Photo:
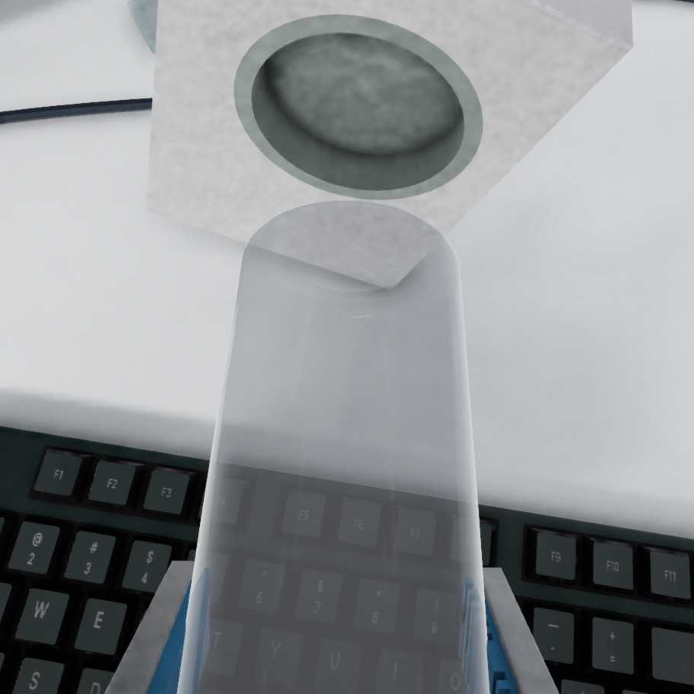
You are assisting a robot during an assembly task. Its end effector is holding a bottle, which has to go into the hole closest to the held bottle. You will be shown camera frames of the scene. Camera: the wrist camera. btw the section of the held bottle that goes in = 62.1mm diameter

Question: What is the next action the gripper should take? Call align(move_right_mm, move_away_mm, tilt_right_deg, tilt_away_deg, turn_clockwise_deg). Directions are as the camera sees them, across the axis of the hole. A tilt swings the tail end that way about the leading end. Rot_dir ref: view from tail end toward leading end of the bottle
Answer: align(-6.8, -13.2, -8, 5, 0)
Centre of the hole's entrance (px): (356, 123)
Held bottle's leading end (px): (351, 260)
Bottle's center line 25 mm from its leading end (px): (348, 337)
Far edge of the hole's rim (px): (344, 187)
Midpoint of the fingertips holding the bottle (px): (336, 609)
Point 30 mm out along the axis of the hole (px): (338, 205)
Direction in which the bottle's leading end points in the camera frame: [0.03, -0.87, 0.49]
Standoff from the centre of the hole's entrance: 39 mm
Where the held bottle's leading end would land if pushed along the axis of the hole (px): (372, 157)
